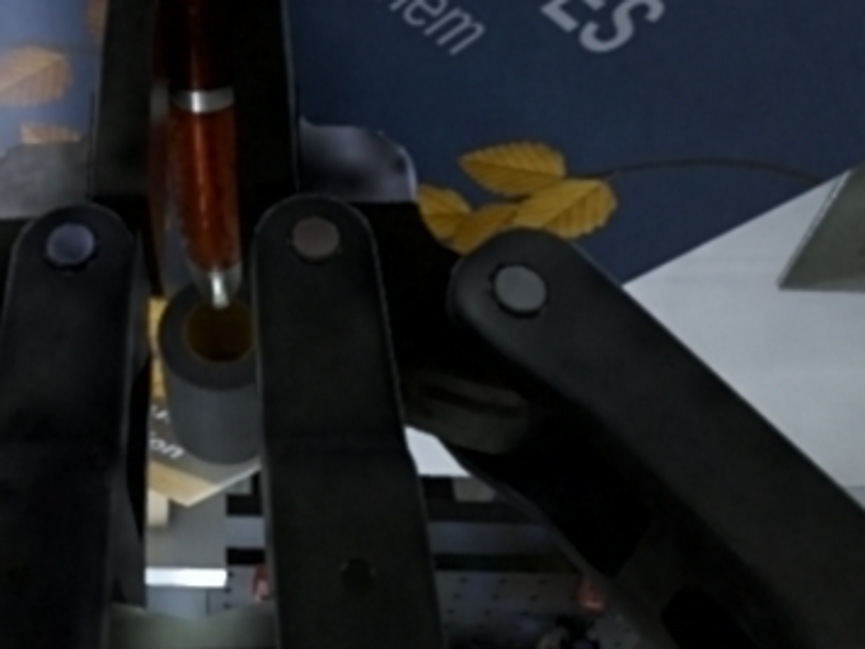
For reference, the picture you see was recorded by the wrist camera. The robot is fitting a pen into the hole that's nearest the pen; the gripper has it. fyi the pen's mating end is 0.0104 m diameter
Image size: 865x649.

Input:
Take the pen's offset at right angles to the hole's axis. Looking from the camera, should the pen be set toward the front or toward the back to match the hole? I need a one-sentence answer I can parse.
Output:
It should be set toward the front.
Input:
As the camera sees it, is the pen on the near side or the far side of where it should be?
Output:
the far side
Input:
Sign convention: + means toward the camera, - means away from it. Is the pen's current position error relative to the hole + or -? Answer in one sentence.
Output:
The error is -.
